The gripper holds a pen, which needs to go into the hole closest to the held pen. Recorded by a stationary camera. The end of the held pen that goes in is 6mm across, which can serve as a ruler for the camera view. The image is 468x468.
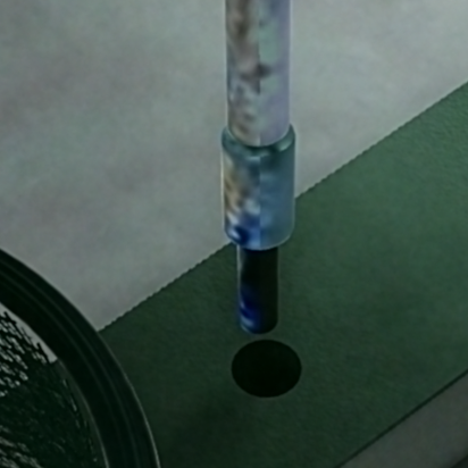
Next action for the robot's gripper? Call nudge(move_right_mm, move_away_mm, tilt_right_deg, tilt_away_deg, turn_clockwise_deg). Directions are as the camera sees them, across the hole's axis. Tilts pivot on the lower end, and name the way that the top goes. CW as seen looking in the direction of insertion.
nudge(1.3, -3.2, 1, -10, 0)
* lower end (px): [258, 324]
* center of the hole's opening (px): [266, 368]
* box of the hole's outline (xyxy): [231, 339, 301, 397]
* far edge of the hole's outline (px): [266, 339]
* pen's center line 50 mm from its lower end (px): [257, 53]
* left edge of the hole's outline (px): [231, 367]
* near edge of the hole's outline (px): [266, 397]
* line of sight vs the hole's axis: 34°
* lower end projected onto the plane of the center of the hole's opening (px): [258, 351]
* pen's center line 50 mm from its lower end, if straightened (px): [261, 98]
